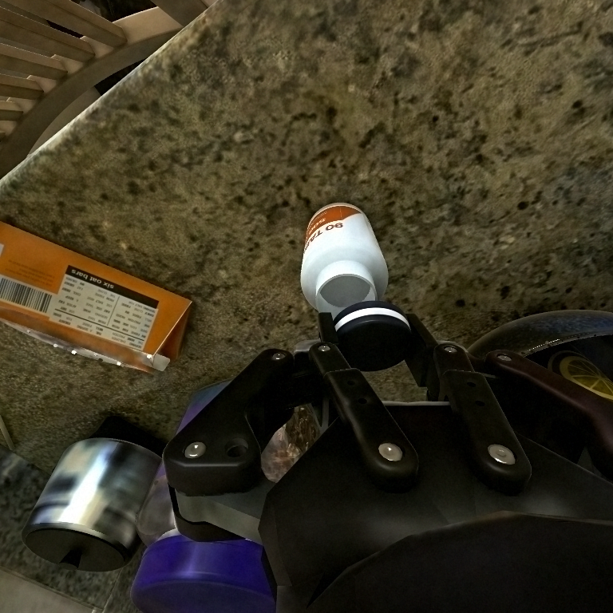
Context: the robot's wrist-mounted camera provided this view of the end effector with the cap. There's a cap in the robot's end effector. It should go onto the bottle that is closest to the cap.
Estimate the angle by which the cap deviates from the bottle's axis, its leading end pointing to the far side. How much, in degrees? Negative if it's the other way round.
-12
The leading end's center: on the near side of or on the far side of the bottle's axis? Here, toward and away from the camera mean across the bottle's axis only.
far side
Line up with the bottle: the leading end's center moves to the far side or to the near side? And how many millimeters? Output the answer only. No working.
near side, 16 mm
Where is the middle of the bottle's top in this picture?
[346, 301]
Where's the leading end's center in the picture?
[368, 327]
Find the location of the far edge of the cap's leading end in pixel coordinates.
[371, 350]
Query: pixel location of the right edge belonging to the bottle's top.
[377, 296]
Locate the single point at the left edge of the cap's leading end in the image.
[331, 333]
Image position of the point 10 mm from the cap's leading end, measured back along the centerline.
[371, 342]
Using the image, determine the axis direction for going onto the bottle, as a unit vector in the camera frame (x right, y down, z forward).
[0.05, -0.53, 0.85]
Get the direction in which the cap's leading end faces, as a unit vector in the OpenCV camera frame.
[0.00, -0.69, 0.72]
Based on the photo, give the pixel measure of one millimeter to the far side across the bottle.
1.7
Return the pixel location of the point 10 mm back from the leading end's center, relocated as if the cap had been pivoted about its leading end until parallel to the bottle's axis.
[371, 339]
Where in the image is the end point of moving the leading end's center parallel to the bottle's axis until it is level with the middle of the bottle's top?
[367, 323]
